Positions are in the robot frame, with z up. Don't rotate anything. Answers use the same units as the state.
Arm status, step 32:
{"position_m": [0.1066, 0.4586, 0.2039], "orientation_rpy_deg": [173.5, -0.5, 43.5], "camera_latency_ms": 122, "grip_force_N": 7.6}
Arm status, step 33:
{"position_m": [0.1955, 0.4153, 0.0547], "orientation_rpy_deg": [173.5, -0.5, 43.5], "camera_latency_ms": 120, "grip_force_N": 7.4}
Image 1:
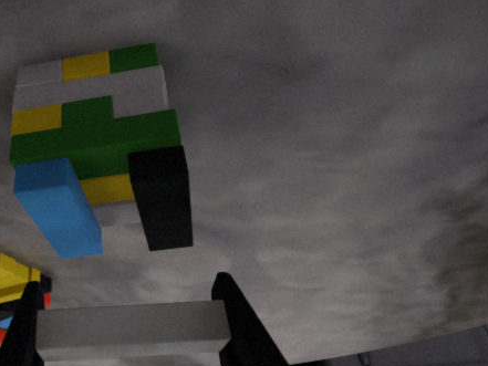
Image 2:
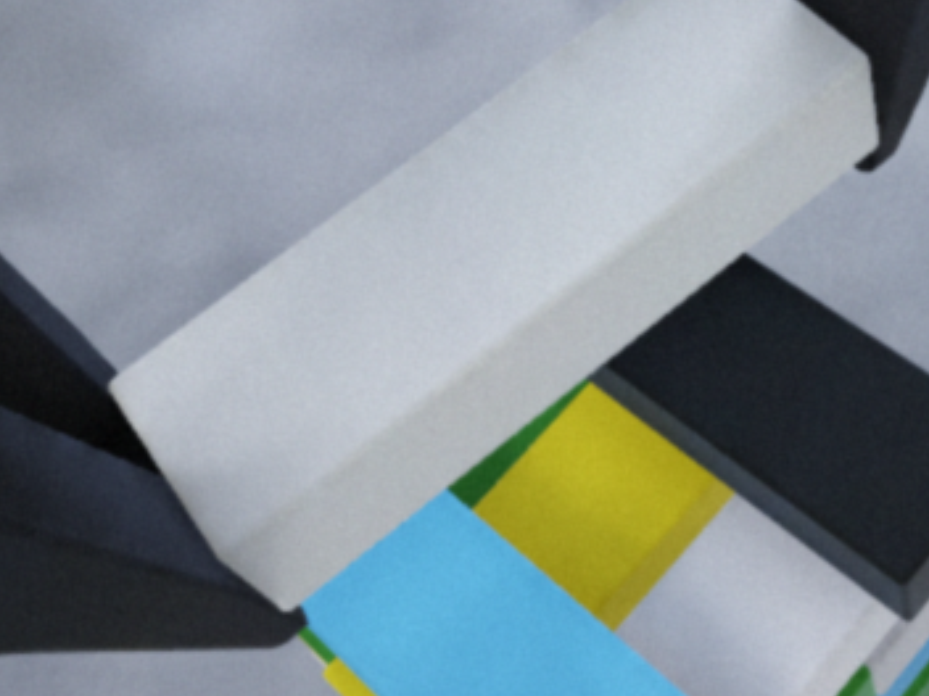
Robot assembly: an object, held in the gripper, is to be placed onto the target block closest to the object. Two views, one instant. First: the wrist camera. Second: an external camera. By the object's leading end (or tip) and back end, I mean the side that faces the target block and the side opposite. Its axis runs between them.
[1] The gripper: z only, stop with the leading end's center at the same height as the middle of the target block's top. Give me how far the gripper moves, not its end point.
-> [0.0000, 0.0000, -0.0382]
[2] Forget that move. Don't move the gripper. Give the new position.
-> [0.1955, 0.4153, 0.0547]
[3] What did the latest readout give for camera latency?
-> 120 ms
